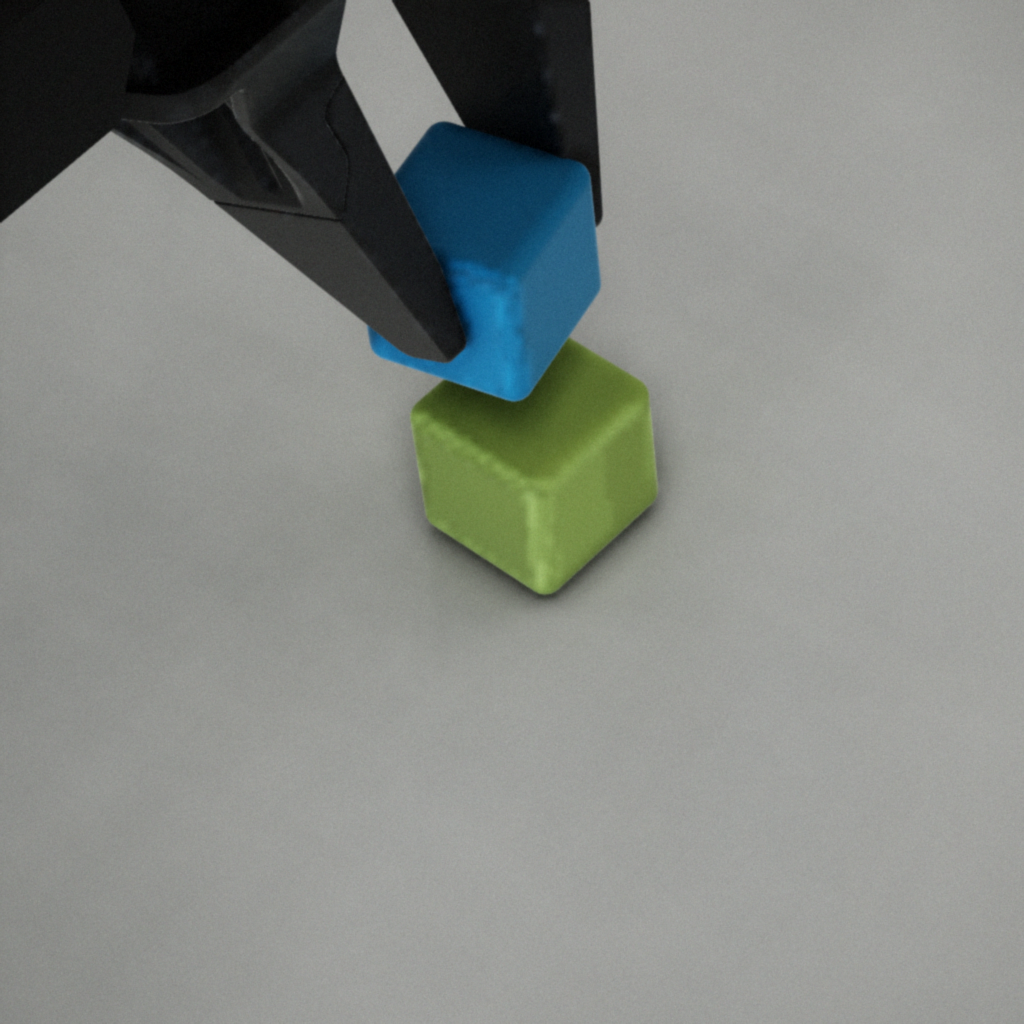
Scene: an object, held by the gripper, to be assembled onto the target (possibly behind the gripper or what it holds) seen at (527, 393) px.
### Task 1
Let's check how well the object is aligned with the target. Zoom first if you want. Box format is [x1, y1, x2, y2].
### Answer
[180, 40, 750, 610]
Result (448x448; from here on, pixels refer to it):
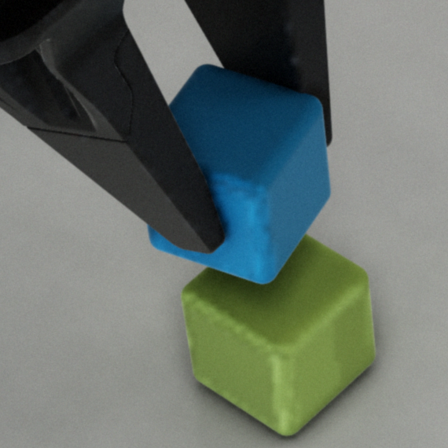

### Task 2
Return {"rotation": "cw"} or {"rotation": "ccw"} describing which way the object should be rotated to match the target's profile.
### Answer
{"rotation": "cw"}

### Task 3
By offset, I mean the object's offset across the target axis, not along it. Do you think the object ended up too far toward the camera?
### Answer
No

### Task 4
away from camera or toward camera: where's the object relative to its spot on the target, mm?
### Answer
away from camera, 5 mm

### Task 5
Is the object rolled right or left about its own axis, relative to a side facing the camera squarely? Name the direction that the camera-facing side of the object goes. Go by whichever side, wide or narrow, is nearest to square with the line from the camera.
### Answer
Left

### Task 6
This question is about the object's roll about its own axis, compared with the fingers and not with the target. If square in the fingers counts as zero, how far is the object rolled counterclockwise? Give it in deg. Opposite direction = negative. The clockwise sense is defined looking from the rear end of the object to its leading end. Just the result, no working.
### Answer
+12

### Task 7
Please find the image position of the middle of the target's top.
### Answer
(273, 278)

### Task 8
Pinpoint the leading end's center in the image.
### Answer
(241, 224)

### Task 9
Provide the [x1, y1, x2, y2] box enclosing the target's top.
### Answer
[177, 208, 369, 350]

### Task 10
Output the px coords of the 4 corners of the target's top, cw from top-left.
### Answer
(177, 287), (269, 208), (369, 268), (277, 350)

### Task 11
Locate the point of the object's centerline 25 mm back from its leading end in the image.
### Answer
(228, 127)

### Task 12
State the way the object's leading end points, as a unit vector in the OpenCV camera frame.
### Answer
[0.09, 0.65, 0.75]

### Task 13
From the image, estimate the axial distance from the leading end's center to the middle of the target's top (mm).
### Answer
11 mm

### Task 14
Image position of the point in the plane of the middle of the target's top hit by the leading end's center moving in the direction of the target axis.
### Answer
(247, 263)

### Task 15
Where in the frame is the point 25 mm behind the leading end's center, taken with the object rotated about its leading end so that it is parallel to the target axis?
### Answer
(228, 127)

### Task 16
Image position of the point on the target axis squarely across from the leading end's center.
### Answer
(268, 239)
